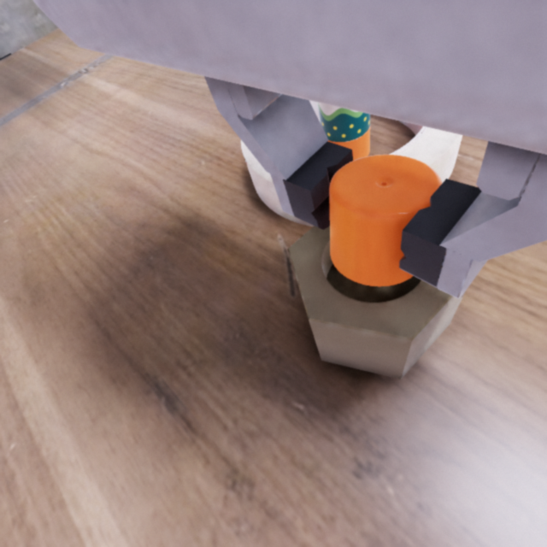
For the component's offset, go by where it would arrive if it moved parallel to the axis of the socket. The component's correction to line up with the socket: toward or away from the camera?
Away
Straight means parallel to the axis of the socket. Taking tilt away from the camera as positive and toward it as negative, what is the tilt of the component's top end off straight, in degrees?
+8°
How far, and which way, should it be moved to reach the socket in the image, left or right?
1 mm left
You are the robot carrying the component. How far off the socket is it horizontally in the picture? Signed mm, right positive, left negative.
+1 mm
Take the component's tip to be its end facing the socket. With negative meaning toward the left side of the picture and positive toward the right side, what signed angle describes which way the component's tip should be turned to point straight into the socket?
+3°
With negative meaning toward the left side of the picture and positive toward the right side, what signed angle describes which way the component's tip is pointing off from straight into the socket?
-3°
